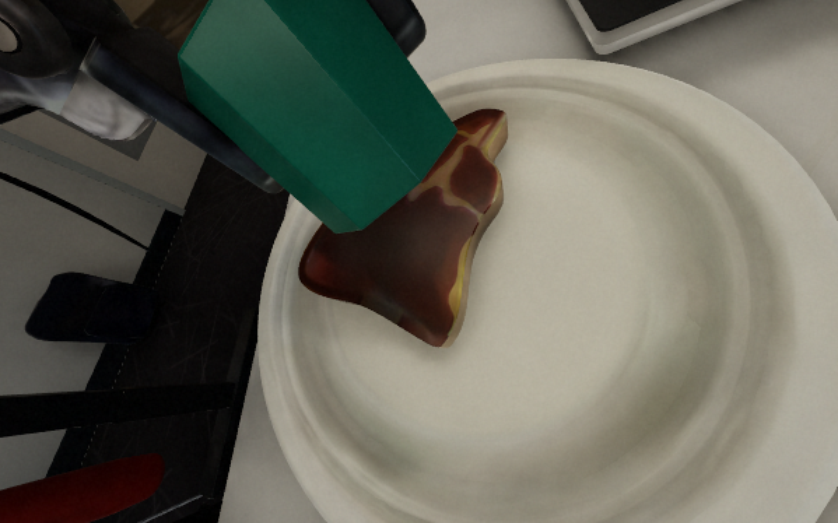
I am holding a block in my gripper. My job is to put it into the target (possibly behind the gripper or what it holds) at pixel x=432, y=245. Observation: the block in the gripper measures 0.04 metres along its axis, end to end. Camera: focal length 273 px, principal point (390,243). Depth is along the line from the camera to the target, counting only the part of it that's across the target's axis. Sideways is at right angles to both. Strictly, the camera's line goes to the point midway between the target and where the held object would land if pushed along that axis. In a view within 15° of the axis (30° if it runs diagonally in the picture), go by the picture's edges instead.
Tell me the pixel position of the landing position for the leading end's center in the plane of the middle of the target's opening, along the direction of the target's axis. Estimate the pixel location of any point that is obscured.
(423,218)
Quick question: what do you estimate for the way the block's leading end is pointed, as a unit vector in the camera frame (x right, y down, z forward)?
[0.66, 0.64, 0.38]
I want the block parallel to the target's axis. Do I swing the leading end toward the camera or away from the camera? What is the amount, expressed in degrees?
Away, 32°
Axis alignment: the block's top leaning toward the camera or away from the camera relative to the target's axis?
Away
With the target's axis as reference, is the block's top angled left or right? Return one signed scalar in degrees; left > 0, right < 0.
3
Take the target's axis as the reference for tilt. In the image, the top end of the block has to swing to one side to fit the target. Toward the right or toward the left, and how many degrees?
Toward the right, 3°
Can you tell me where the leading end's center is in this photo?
(391,177)
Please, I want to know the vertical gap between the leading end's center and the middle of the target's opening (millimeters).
23.2 mm
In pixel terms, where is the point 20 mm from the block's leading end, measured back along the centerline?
(333,113)
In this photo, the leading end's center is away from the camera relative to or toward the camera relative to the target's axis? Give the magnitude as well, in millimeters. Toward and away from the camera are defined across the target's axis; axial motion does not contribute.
Away, 9.8 mm
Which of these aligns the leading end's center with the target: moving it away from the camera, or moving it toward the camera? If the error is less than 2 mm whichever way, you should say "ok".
Toward
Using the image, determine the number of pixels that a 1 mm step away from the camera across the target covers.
2.9
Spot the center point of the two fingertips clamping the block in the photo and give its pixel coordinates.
(343,116)
